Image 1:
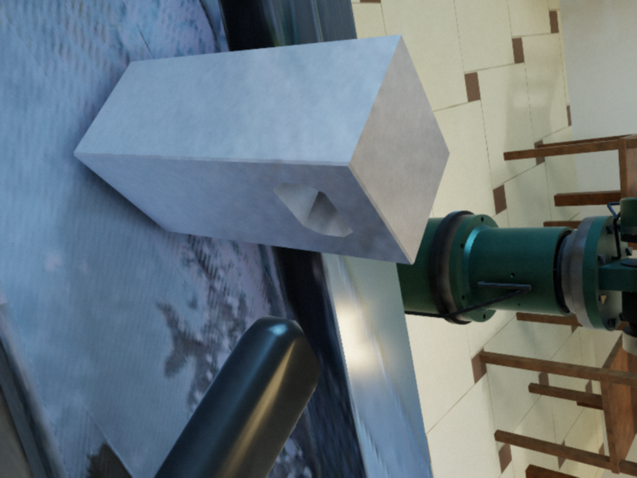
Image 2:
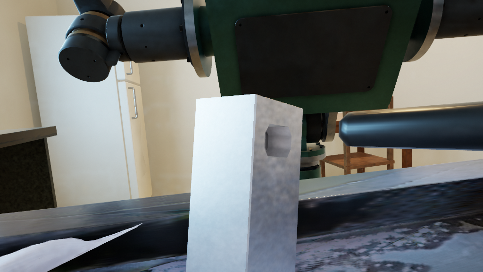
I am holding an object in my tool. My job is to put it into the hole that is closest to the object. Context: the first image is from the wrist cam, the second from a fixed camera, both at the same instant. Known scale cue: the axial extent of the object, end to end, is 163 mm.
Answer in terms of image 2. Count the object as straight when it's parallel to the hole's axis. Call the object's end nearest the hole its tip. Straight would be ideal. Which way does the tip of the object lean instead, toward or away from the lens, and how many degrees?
Away from the lens, 16°
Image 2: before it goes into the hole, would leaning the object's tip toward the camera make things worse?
no
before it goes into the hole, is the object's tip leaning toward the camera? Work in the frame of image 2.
no
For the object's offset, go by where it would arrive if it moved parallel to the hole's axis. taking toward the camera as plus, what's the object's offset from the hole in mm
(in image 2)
-3 mm
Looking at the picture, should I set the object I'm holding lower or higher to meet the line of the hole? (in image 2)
lower
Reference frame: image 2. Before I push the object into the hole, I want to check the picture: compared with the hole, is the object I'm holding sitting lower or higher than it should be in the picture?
higher
